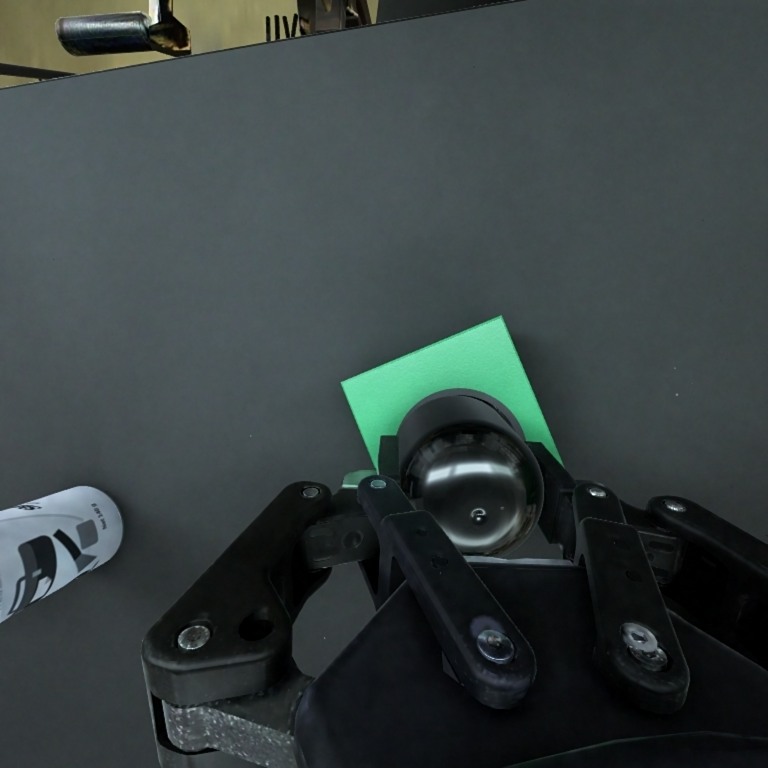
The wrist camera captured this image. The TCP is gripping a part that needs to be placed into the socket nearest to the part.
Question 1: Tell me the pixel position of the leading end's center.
(452, 453)
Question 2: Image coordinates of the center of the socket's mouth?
(459, 453)
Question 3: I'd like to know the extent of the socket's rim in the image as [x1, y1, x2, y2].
[400, 395, 519, 511]
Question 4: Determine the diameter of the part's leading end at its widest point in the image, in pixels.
120 px
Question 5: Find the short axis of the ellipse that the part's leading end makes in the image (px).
112 px
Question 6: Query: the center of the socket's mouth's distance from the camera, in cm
19.0 cm
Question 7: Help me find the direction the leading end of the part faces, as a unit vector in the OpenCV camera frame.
[0.01, -0.21, 0.98]
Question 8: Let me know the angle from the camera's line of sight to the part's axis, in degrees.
24 degrees
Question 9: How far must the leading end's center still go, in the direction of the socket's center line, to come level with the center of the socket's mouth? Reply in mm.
Hard to tell from nearly end-on: about 0 to 20 mm. A look from the side would help.
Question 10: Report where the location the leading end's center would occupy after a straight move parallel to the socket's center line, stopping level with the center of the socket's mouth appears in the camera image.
(452, 450)
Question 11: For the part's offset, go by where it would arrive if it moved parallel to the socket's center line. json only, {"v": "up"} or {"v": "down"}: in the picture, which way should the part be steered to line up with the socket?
{"v": "down"}
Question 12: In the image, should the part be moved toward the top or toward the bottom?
Bottom
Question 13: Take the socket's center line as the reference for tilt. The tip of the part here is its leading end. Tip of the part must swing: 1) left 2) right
2
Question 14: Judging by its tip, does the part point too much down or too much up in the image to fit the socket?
up
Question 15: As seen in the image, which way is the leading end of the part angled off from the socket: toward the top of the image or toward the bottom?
top
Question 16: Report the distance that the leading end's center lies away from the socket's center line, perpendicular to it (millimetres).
3 mm
